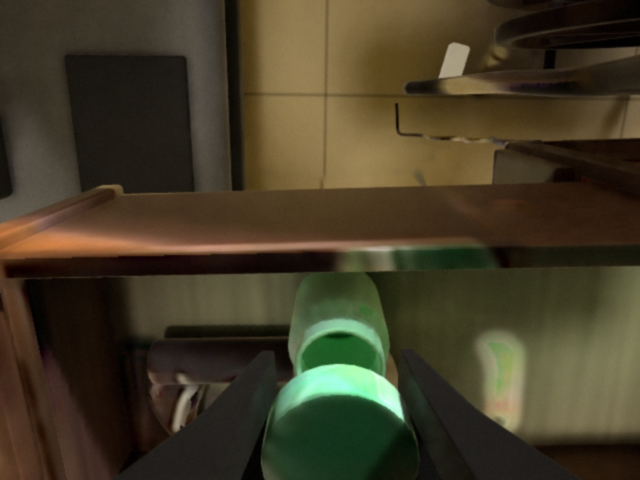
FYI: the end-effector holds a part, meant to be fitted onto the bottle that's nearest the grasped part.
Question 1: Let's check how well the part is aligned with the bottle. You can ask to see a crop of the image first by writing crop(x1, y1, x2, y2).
crop(220, 180, 510, 470)
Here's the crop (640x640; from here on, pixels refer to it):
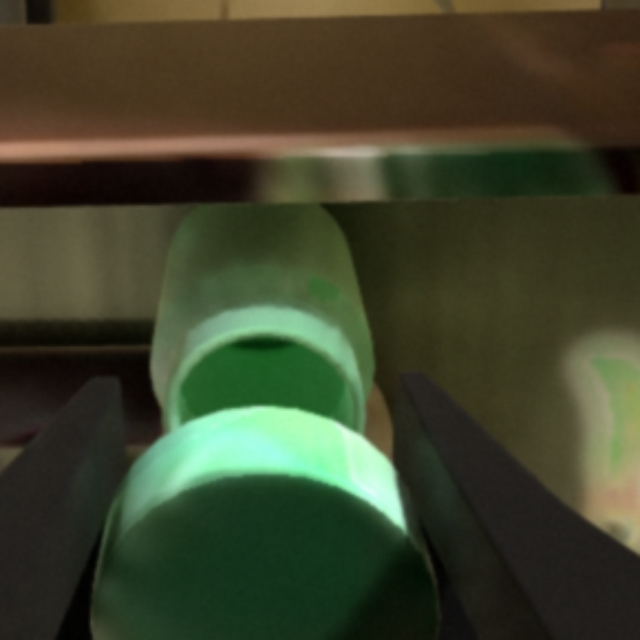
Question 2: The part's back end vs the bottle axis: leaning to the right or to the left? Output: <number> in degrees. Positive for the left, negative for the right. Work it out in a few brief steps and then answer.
Leading end at (261, 543)
10 mm back along its center line: (264, 618)
If it were straight, that would be at (263, 620)
The difference has a component of 1.3 px to the right
At about 11.82 px/mm, that's 1.3 / 11.82 = 0.1 mm
Its back end leans asin(0.1 / 10) = 1° that way, so its leading end points to the left
Answer: -1
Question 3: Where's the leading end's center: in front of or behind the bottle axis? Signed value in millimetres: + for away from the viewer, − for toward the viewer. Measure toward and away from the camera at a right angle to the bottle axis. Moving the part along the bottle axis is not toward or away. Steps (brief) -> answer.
Leading end at (261, 543), bottle at (263, 421)
Gap along the axis ≈ 29.7 mm
Pushed straight on, it lands at (258, 383)
Its miss has a component of 37.8 px toward the viewer
Scale that way ≈ 7.35 px/mm
Offset = 37.8 / 7.35 = 5.1 mm
Answer: -5.1
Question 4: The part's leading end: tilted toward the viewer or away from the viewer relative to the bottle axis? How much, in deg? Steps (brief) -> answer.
Leading end at (261, 543)
10 mm back along its center line: (264, 618)
If it were straight, that would be at (263, 620)
The difference has a component of 1.3 px toward the viewer
At about 9.83 px/mm, that's 1.3 / 9.83 = 0.1 mm
Its back end leans asin(0.1 / 10) = 1° that way, so its leading end points away from the viewer
Answer: away, 1°
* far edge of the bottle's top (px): (265, 509)
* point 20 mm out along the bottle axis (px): (266, 525)
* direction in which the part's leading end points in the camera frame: [0.01, -0.27, 0.96]
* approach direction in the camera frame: [0.02, -0.28, 0.96]
